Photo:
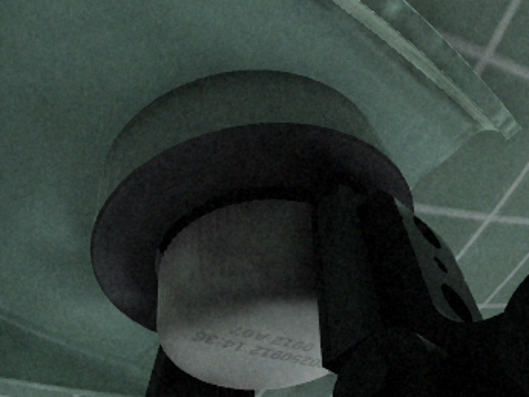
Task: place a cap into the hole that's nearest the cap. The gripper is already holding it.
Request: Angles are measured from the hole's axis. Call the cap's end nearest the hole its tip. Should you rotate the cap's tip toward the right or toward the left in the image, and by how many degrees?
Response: Toward the left, 3°
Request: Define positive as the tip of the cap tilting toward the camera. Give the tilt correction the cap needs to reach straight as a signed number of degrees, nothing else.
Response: 3
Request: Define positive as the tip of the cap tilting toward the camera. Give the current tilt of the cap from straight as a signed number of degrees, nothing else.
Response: -3
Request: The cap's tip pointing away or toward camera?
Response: away
